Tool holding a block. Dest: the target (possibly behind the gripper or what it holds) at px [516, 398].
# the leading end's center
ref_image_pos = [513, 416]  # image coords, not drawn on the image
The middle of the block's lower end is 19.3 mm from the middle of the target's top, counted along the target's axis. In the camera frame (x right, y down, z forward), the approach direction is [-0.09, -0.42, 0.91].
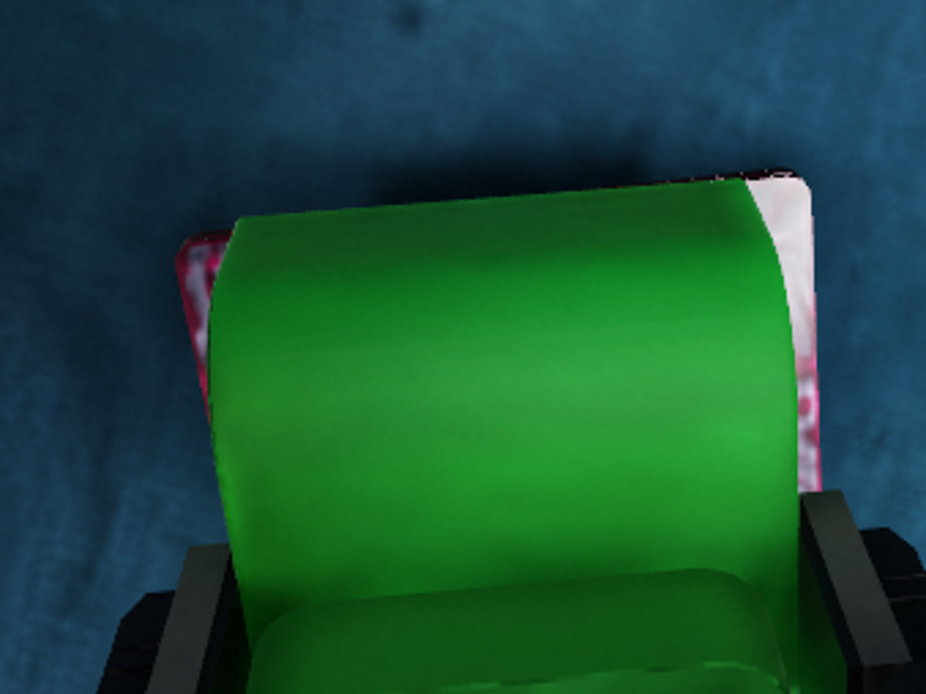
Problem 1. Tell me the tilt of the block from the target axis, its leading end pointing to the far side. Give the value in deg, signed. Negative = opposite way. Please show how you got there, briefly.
If it were straight, the block would be seen about 27° from end-on
It's seen about 28° from end-on
Its back end leans 28 - 27 = 1° to the far side, so its leading end points to the near side
=> -1
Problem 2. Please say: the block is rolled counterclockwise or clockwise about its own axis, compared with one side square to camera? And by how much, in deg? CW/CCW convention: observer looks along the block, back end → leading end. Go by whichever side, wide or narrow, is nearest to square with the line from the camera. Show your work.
Across its leading end, its midline runs from [271, 437] to [750, 396]
Square to the camera, that would run from [270, 429] to [750, 403]
So it's rolled about 2° counterclockwise
=> counterclockwise, 2 deg
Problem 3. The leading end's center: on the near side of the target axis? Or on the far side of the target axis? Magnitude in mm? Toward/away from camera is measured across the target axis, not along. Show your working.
Leading end at [513, 416], target at [516, 398]
Gap along the axis ≈ 19.3 mm
Pushed straight on, it lands at [509, 356]
Its miss has a component of 42.2 px to the near side
Scale that way ≈ 6.26 px/mm
Offset = 42.2 / 6.26 = 6.7 mm
=> near side, 6.7 mm
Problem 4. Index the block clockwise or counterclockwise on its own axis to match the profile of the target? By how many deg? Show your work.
Across its leading end, its midline runs from [271, 437] to [750, 396]
Matched to the target, that would run from [272, 443] to [750, 390]
So it's rolled about 2° clockwise
=> counterclockwise, 2 deg
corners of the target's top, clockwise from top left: [168, 241], [812, 172], [824, 535], [245, 603]
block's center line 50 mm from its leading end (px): [524, 638]
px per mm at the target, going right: 6.9
